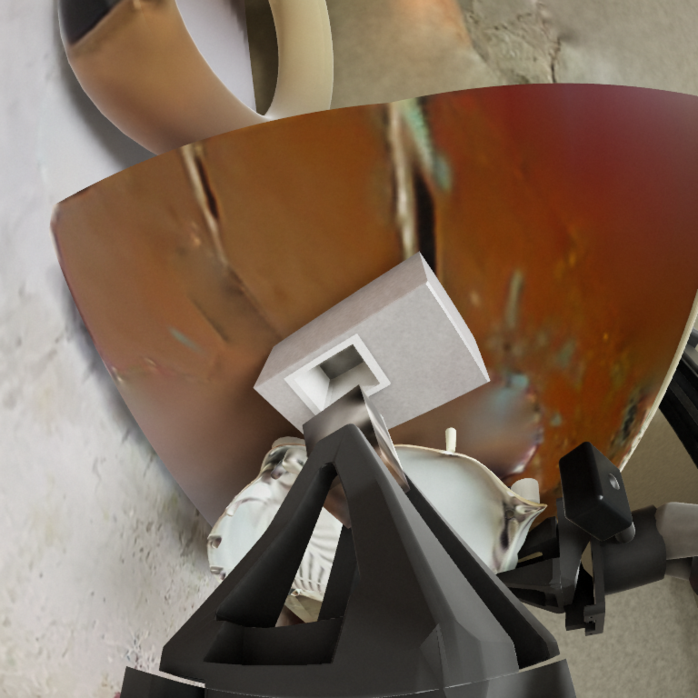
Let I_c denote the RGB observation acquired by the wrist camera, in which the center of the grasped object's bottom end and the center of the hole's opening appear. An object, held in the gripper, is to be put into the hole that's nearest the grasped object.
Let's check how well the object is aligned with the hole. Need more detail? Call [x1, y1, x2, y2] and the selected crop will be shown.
[270, 280, 470, 480]
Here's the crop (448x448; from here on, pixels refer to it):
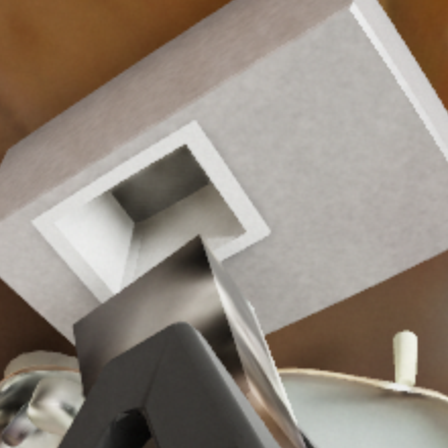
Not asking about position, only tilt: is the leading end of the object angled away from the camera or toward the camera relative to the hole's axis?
away
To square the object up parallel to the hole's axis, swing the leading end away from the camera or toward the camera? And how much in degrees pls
toward, 11.9°
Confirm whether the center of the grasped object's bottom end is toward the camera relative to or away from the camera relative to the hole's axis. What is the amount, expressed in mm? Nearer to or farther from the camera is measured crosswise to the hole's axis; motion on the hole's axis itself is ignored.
away, 4.7 mm
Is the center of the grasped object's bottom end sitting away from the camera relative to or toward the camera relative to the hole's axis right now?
away
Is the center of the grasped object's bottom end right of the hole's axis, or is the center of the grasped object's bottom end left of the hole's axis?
right
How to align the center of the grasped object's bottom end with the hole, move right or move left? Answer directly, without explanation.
left
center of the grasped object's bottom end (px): (163, 316)
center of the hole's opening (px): (149, 228)
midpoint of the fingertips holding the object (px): (195, 382)
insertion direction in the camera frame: [0.10, -0.55, 0.83]
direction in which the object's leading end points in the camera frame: [-0.11, -0.39, 0.91]
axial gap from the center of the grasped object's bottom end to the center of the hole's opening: 16.6 mm
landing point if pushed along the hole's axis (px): (173, 252)
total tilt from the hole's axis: 15.7°
